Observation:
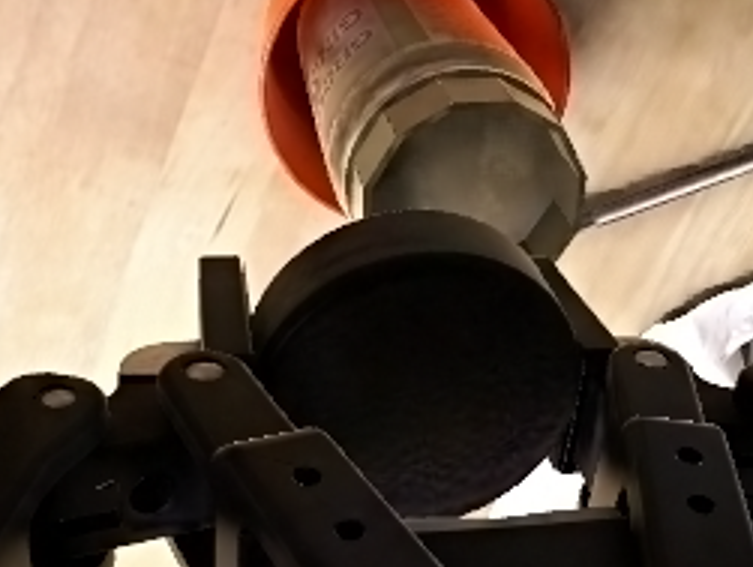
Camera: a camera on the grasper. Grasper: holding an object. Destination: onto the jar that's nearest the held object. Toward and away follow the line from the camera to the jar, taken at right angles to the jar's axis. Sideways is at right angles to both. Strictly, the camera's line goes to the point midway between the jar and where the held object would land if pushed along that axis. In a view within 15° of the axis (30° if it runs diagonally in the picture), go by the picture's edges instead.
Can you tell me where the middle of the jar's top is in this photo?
(476, 209)

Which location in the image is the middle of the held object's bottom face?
(400, 351)

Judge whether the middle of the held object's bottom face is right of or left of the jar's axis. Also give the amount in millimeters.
left, 20.7 mm

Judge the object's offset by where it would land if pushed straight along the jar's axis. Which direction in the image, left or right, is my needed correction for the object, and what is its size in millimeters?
Right, 20.7 mm

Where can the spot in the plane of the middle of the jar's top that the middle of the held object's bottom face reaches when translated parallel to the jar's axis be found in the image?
(367, 245)

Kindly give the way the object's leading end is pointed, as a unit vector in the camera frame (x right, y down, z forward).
[0.00, -0.48, 0.88]

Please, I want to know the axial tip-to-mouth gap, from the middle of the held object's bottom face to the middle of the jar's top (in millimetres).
31.7 mm

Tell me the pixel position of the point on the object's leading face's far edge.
(449, 459)

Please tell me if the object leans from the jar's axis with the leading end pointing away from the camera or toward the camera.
away

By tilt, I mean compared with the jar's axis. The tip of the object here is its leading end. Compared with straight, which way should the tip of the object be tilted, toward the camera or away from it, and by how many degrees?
Toward the camera, 4°
